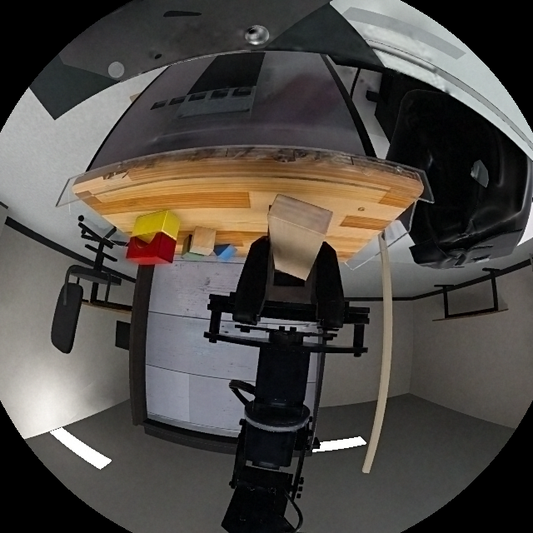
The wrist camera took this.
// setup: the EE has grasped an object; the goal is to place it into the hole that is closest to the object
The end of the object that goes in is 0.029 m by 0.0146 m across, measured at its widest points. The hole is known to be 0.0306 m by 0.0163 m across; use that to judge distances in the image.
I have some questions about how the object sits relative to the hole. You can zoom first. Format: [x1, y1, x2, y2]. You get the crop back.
[240, 200, 350, 310]
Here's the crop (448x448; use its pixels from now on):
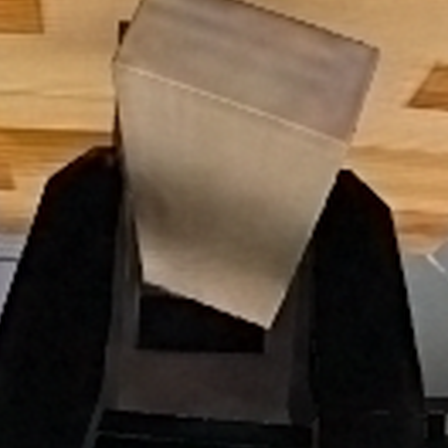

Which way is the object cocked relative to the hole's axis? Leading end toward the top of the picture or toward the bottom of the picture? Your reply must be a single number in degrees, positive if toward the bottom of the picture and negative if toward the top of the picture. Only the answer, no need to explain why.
0

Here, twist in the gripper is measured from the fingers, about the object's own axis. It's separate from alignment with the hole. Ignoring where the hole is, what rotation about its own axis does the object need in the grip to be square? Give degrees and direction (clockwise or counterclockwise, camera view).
17° counterclockwise

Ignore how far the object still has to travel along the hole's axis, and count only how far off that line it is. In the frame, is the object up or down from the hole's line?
It's up from the line in the frame.

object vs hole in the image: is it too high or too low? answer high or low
high

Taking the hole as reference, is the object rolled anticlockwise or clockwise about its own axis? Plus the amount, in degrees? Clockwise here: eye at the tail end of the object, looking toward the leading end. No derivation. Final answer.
Clockwise, 21°

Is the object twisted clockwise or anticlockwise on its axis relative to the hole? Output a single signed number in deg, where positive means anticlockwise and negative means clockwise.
-21
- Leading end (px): (218, 275)
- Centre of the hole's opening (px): (202, 316)
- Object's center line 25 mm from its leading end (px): (222, 239)
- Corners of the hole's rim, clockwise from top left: (135, 280), (269, 283), (269, 353), (132, 350)
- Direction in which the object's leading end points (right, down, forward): [0.09, 0.27, 0.96]

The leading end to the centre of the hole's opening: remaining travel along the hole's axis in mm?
Unclear when looking along the axis: about 6 to 26 mm. A side view would help.
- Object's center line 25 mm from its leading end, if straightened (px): (222, 239)
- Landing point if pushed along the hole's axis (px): (216, 287)
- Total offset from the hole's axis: 7.5 mm
